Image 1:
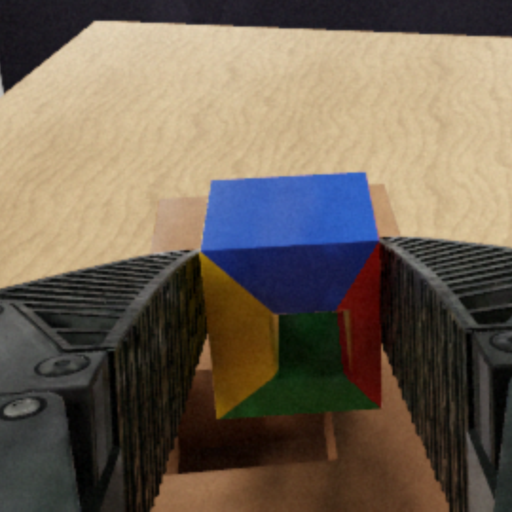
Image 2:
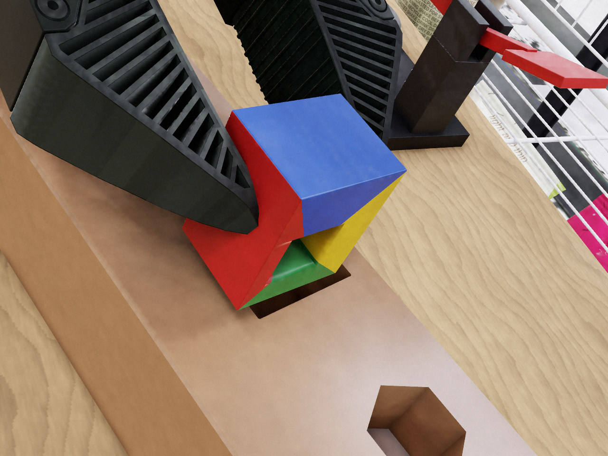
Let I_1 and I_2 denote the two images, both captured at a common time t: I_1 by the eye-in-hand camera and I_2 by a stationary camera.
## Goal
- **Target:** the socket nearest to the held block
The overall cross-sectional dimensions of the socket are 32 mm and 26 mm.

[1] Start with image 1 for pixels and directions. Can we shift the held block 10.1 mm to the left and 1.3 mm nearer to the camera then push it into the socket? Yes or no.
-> No. Turn the held block 3° anticlockwise, as seen from its top. Then make that move, and guide it straight in.
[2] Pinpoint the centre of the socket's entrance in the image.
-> (248, 413)
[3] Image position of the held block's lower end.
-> (298, 369)
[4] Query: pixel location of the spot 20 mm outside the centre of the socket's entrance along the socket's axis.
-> (243, 330)
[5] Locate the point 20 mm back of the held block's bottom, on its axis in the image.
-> (293, 282)
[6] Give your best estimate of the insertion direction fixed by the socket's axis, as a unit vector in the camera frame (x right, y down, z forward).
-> [0.02, 0.93, 0.37]
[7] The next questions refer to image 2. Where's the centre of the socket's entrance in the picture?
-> (276, 257)
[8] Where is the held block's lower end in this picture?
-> (260, 251)
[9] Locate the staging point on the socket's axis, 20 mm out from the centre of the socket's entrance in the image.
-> (305, 204)
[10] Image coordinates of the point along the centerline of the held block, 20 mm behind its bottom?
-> (292, 194)
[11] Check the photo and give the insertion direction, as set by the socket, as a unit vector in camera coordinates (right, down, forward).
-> [-0.36, 0.65, 0.67]
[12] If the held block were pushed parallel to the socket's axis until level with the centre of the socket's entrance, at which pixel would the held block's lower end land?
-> (249, 274)
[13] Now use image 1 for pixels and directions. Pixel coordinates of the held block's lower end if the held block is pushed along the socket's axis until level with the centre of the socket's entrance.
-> (299, 403)
